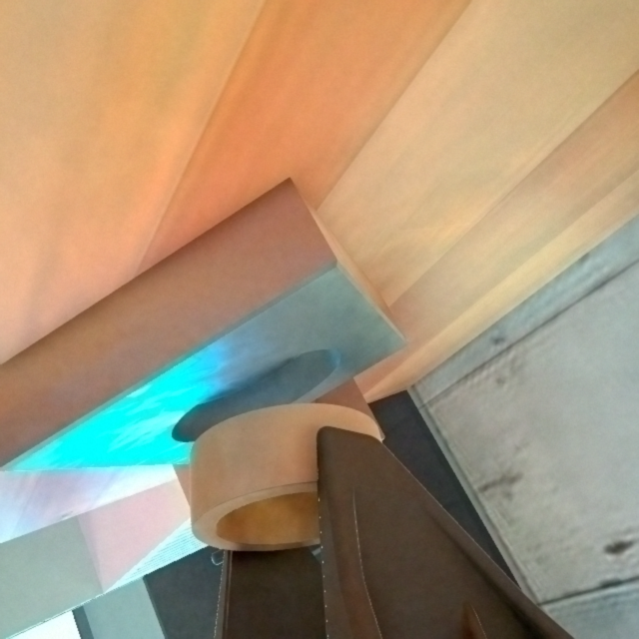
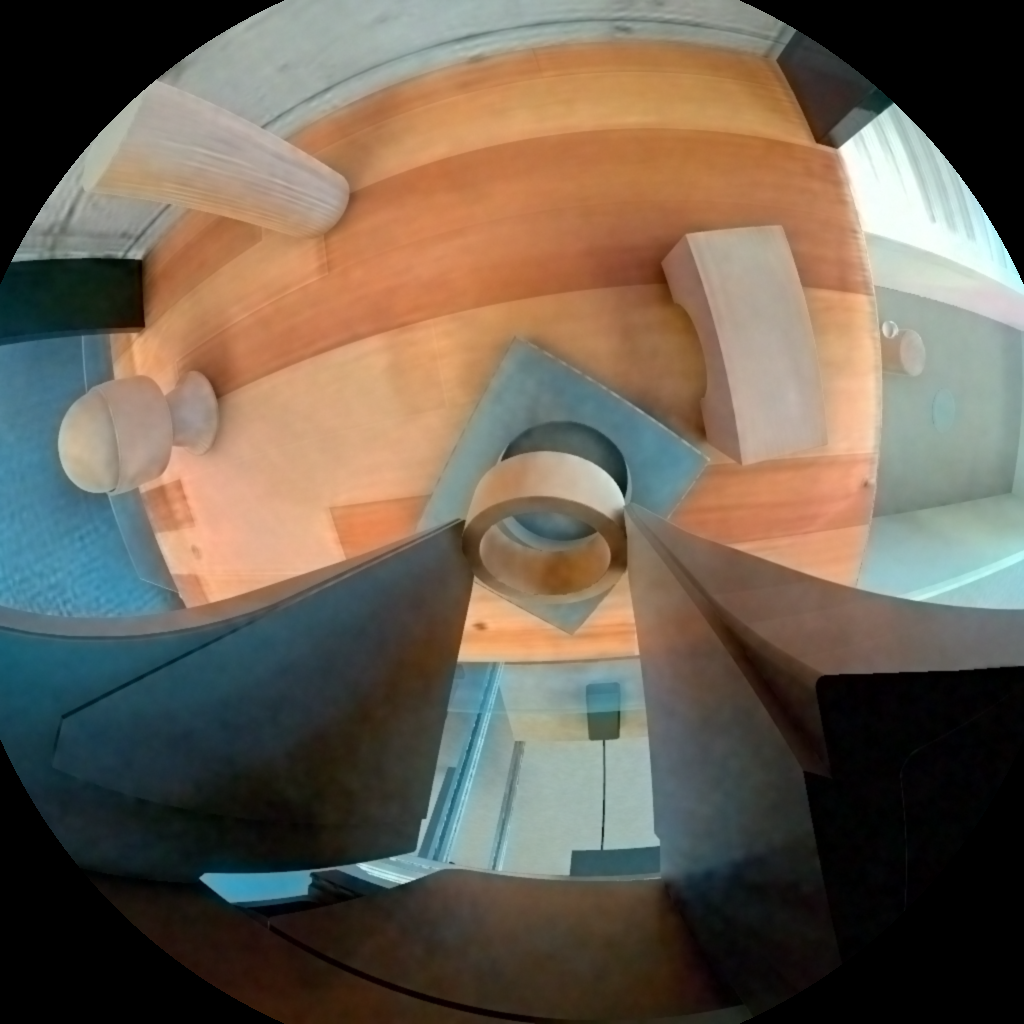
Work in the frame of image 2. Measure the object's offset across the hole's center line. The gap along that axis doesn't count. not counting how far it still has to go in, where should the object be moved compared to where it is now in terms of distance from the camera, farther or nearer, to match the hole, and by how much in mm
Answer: nearer, 2.3 mm

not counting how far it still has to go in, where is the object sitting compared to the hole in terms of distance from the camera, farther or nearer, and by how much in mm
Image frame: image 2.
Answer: farther, 2.3 mm

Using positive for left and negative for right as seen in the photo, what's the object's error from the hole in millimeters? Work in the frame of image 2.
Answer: +2.6 mm

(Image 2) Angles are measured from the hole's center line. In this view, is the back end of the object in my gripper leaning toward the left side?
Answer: No

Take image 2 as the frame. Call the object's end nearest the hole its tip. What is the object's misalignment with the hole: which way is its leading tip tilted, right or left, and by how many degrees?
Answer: Left, 4 degrees

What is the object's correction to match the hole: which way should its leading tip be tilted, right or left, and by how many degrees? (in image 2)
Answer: Right, 4 degrees

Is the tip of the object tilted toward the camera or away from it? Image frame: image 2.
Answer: toward
